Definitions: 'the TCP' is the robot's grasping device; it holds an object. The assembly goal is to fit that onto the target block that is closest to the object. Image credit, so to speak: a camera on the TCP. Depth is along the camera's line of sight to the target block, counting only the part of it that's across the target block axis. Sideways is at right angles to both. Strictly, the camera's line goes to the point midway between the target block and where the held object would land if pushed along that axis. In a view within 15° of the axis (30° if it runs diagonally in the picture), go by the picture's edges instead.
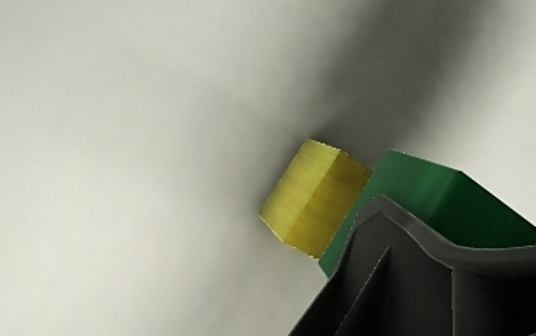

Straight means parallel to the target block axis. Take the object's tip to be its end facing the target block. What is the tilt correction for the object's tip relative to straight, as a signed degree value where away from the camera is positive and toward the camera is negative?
-4°
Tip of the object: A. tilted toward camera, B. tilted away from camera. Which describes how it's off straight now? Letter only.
B
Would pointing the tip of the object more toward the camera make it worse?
No
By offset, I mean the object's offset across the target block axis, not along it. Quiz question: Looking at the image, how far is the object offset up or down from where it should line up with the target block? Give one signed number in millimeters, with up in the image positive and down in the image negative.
+5.9 mm
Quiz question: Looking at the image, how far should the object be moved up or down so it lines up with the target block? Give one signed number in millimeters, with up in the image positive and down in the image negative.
-5.9 mm
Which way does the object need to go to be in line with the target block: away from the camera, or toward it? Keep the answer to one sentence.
It needs to go away from the camera.
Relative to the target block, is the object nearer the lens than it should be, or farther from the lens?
Nearer
